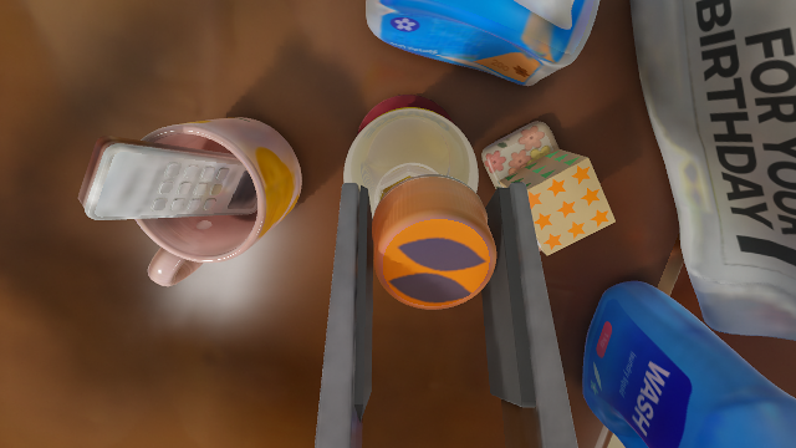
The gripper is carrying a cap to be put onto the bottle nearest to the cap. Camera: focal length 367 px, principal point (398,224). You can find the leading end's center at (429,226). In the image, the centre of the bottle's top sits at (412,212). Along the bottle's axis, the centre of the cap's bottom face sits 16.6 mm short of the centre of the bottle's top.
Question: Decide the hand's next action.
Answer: Swing the cap's back end 12° to the near side, pivoting on its leading end. Shift the cap 4.6 mm left. Then slide it straight on.

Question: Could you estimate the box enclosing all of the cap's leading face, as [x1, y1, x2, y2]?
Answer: [372, 173, 485, 271]

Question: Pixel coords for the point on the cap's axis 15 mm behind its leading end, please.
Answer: (434,254)

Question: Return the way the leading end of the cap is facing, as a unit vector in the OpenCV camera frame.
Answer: [-0.01, -0.50, 0.87]

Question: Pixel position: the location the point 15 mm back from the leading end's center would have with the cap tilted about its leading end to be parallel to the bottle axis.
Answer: (432,244)

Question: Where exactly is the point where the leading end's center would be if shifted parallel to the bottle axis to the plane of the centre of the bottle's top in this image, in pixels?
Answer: (426,210)
